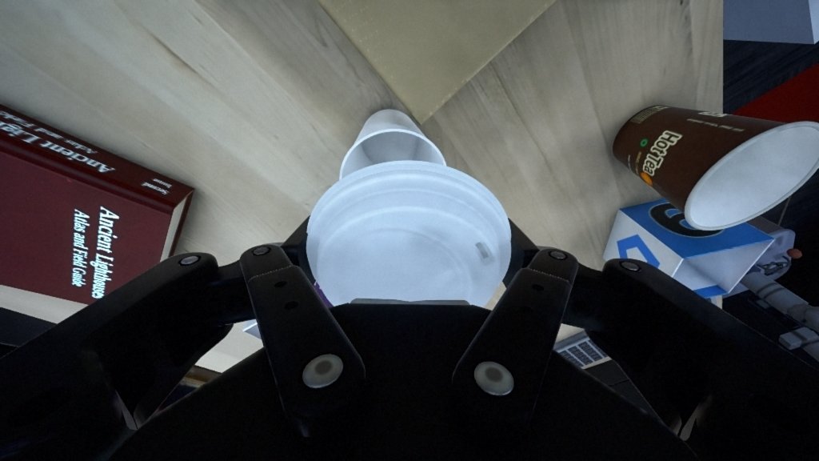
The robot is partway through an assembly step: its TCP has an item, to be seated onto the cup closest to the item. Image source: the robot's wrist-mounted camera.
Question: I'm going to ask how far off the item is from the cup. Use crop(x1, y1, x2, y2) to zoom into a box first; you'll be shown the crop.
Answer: crop(190, 10, 590, 410)
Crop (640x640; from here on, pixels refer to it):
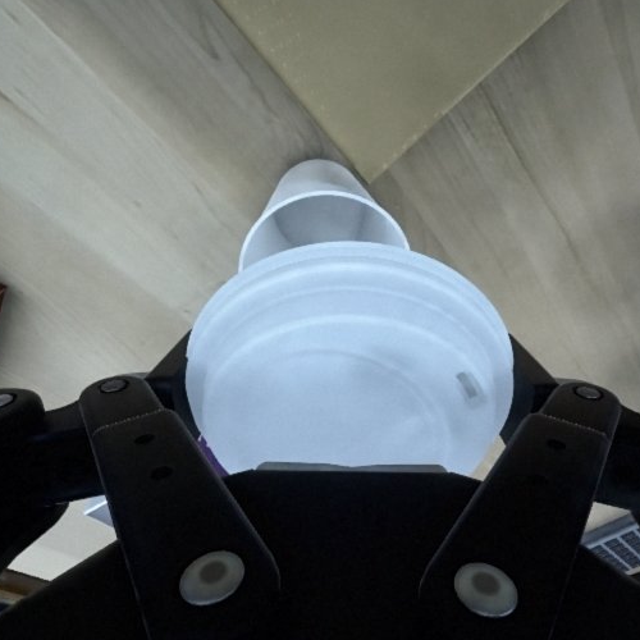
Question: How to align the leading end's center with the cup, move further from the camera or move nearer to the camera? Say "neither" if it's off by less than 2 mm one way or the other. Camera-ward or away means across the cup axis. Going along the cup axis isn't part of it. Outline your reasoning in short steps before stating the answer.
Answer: Leading end at [349, 393], cup at [327, 278]
Gap along the axis ≈ 88.3 mm
Pushed straight on, it lands at [330, 250]
Its miss has a component of 28.1 px nearer to the camera
Scale that way ≈ 2.12 px/mm
Offset = 28.1 / 2.12 = 13.3 mm
So: further
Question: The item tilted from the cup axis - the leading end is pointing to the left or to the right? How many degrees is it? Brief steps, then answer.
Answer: Leading end at [349, 393]
10 mm back along its center line: [349, 421]
If it were straight, that would be at [353, 421]
The difference has a component of 4.1 px to the left
At about 4.13 px/mm, that's 4.1 / 4.13 = 1.0 mm
Its tail end leans asin(1.0 / 10) = 6° that way, so its leading end points to the right
So: right, 6 degrees
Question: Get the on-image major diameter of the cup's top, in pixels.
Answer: 174 px
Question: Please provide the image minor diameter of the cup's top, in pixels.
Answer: 156 px
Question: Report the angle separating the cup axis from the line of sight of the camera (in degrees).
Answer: 28 degrees
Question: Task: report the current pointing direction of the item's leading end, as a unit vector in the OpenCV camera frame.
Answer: [0.01, -0.61, 0.79]
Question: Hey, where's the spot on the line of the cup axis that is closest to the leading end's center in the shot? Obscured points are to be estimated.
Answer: [342, 428]
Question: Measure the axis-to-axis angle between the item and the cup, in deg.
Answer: 6 degrees
